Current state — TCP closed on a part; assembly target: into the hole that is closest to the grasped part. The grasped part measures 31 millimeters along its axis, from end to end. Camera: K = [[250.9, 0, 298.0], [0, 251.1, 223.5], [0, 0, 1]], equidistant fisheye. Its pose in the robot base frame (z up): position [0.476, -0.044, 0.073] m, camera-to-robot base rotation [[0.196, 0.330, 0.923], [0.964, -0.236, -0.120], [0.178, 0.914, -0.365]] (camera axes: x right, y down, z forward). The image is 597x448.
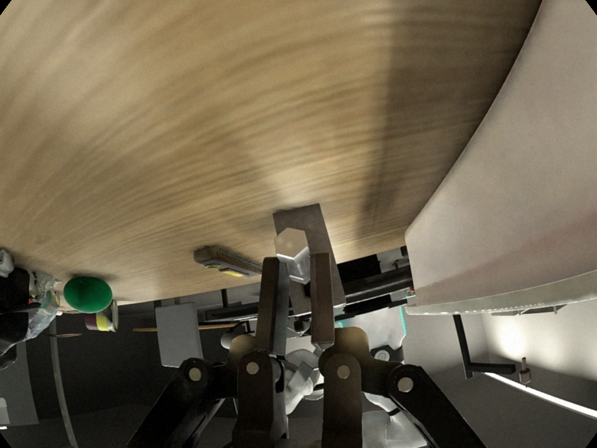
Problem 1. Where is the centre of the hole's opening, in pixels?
(315, 287)
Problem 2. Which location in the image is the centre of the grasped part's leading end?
(302, 270)
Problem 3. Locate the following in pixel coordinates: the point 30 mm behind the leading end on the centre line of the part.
(290, 243)
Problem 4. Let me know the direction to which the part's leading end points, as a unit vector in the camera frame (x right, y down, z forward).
[0.15, 0.49, 0.86]
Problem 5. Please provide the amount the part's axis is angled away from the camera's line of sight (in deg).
20.8°
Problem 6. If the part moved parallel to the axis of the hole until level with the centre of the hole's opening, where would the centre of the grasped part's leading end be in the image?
(304, 282)
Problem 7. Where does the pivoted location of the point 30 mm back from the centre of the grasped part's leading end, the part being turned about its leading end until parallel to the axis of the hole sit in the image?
(299, 255)
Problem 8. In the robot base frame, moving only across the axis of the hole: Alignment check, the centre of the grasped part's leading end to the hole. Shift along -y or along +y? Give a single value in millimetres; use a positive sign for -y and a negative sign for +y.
-6
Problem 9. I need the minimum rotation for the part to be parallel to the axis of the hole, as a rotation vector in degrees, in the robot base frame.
[1, 9, -5]
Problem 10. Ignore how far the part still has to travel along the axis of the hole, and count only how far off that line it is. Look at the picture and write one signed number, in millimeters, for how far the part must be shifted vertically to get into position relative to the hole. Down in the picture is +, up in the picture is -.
+3 mm
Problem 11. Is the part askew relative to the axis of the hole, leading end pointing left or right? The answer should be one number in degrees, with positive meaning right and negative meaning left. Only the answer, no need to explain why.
6.4
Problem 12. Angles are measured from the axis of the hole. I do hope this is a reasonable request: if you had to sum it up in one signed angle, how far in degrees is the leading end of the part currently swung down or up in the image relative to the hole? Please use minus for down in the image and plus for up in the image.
-8.6°
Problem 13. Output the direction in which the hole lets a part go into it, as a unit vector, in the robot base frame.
[0.99, -0.16, 0.00]
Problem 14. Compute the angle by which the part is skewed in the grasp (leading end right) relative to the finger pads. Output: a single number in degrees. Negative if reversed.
0.1
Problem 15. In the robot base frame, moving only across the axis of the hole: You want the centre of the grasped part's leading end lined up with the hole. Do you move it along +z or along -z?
+z
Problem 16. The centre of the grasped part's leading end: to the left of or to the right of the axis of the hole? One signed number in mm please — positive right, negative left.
-7
